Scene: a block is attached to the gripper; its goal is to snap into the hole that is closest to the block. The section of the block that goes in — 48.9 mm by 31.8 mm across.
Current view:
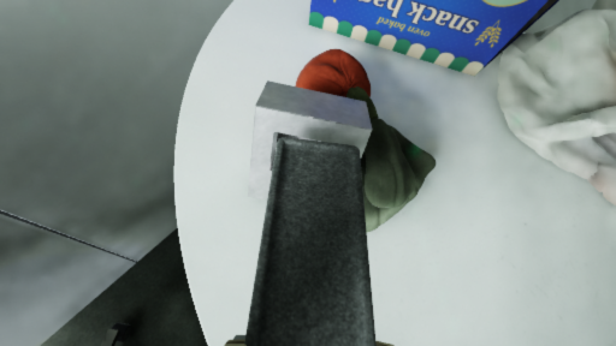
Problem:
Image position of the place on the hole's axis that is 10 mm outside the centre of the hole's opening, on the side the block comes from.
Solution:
[305, 167]

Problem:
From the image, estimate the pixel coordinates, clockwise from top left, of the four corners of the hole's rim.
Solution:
[273, 131], [348, 146], [335, 183], [268, 170]

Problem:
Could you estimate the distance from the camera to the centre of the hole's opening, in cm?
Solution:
20.3 cm

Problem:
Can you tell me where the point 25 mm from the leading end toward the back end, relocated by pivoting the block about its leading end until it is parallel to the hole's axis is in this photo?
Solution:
[313, 183]

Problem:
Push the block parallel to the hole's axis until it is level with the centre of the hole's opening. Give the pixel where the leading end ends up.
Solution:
[317, 141]

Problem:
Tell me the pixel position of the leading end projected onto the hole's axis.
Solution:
[304, 175]

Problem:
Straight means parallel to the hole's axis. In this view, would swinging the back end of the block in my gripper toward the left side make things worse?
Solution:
No

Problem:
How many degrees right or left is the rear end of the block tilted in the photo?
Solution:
2° right.

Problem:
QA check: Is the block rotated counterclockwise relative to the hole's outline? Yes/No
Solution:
Yes

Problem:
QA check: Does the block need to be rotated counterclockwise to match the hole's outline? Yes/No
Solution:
No

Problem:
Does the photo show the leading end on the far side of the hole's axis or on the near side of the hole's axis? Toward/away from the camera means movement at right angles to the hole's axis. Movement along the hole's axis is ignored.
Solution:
near side

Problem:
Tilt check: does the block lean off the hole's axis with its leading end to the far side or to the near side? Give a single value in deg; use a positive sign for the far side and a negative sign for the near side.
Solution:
-14

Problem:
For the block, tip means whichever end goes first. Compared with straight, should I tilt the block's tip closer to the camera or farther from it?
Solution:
Farther from the camera.

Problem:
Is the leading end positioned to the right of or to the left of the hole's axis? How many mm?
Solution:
6.0 mm right

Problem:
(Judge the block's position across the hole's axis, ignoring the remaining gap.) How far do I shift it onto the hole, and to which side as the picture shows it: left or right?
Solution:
6.0 mm to the left

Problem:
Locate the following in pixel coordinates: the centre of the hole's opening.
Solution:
[306, 159]

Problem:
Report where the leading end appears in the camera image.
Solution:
[315, 157]

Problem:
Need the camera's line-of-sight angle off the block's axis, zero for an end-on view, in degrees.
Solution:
49

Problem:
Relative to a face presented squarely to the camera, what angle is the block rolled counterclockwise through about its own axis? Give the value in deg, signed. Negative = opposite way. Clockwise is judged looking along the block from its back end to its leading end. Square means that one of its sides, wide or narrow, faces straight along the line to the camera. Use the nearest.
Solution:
-7

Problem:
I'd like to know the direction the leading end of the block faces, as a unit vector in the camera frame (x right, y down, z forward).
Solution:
[0.05, -0.79, 0.62]

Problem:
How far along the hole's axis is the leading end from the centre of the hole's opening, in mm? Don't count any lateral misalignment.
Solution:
18.7 mm
